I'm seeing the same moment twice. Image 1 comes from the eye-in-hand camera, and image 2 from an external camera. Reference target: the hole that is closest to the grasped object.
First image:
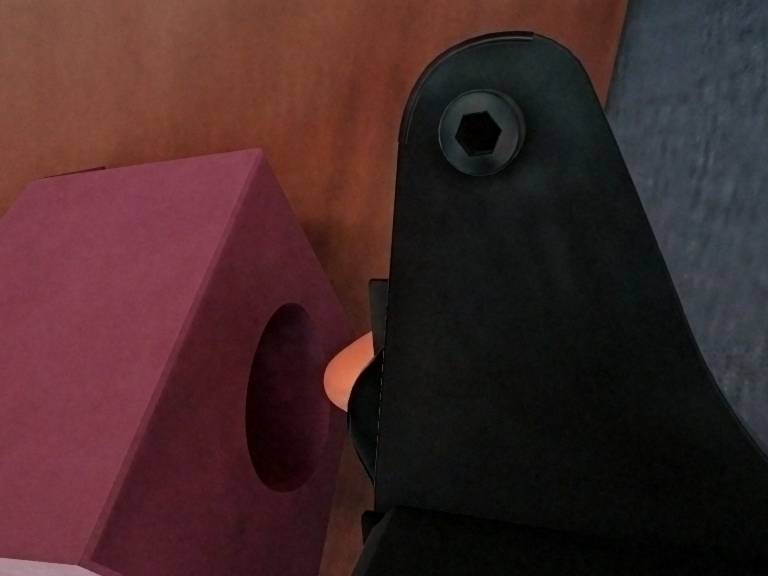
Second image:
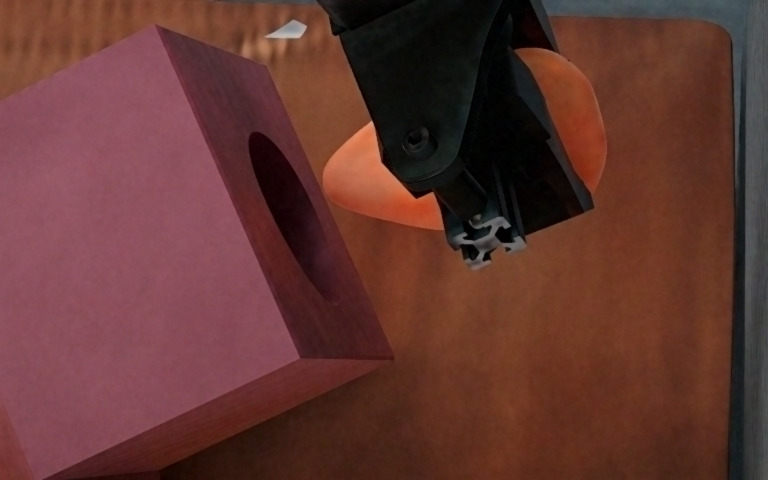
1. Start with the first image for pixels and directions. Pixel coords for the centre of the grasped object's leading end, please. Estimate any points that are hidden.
(323, 382)

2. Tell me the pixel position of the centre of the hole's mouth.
(294, 398)

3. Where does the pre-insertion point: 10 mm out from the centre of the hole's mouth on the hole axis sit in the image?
(343, 398)

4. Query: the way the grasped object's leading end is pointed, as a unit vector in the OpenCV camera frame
[-1.00, 0.09, 0.02]

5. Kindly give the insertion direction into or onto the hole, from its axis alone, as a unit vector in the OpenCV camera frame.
[-0.96, 0.06, 0.28]

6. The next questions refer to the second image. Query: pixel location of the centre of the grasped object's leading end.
(323, 185)

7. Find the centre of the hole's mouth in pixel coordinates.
(295, 215)

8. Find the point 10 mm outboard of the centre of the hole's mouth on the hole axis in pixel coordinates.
(343, 192)

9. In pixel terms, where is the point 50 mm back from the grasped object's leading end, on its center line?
(587, 121)

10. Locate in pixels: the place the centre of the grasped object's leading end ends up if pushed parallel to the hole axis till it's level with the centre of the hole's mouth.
(291, 201)

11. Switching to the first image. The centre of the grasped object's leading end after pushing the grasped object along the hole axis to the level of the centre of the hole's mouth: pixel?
(290, 383)

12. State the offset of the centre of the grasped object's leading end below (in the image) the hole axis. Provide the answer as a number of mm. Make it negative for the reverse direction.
-2.8

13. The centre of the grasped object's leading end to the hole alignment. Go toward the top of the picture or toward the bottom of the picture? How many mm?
down, 2.8 mm

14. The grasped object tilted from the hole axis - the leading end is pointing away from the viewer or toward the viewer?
toward

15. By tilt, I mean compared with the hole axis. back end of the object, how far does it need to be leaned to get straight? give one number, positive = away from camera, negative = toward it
-15°

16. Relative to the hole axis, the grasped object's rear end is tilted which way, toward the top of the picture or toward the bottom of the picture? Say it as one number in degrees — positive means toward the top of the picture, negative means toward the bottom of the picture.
+5

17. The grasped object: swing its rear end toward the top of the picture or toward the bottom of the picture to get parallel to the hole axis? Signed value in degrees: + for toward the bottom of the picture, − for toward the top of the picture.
+5

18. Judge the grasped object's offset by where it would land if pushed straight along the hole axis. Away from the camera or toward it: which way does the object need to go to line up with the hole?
away

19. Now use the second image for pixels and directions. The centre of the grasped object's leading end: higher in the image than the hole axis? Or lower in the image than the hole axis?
higher

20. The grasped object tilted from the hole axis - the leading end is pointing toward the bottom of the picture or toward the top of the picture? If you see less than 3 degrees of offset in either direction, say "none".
up

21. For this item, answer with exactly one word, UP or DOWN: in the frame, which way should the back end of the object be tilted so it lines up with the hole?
UP
